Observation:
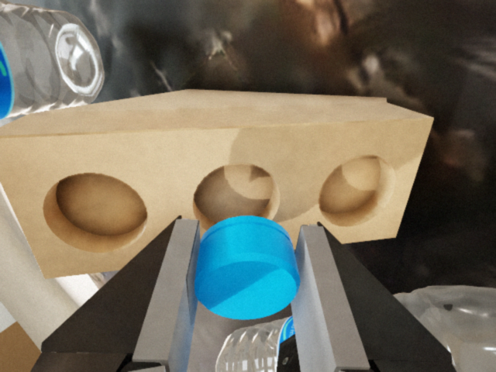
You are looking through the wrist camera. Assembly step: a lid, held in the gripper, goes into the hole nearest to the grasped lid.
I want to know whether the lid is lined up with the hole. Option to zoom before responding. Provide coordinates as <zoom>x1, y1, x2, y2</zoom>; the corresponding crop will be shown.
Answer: <zoom>110, 110, 350, 350</zoom>
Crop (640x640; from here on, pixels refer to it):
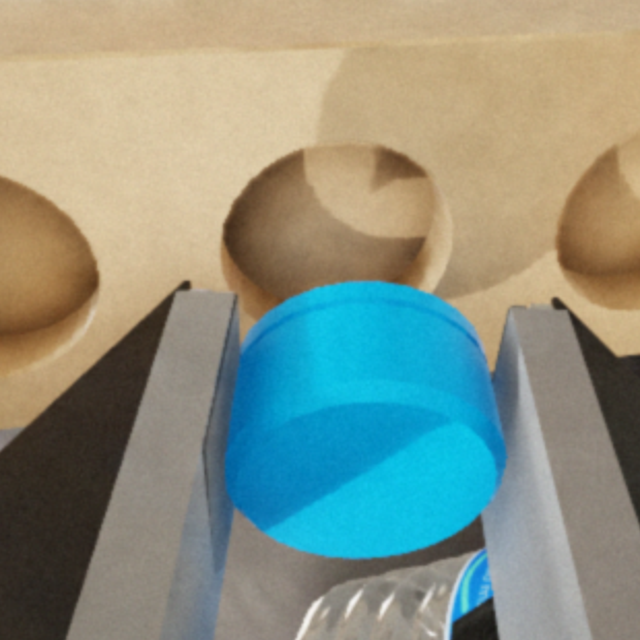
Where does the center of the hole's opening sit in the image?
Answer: [339, 249]
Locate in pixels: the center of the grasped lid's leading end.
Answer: [361, 372]
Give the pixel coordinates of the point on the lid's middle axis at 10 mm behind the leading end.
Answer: [364, 442]
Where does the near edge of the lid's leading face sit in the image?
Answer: [333, 280]
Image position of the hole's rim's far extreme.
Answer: [363, 338]
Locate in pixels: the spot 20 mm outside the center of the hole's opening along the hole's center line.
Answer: [366, 345]
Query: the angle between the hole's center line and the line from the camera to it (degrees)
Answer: 32°
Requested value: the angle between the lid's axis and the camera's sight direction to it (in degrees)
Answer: 48°
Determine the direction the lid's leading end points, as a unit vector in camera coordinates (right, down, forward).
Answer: [-0.05, -0.58, 0.82]
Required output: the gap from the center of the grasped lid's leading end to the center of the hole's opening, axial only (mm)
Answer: 14.0 mm
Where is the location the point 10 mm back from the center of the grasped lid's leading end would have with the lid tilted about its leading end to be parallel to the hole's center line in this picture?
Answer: [376, 433]
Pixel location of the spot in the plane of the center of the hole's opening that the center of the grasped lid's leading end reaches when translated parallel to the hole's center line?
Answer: [343, 305]
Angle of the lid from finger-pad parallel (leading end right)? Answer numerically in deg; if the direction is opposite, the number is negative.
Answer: -2
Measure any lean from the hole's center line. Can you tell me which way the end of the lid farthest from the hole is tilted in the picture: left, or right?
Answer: Left
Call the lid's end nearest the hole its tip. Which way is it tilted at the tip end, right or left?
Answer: right
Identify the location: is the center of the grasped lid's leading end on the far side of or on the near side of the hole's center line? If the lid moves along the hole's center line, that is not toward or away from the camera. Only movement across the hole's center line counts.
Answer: Far side
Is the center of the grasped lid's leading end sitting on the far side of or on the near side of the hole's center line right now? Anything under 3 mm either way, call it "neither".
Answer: Far side
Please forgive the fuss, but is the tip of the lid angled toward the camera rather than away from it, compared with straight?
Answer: Yes
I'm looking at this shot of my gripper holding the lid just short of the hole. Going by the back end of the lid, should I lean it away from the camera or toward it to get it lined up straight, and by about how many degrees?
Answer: Toward the camera, 6°
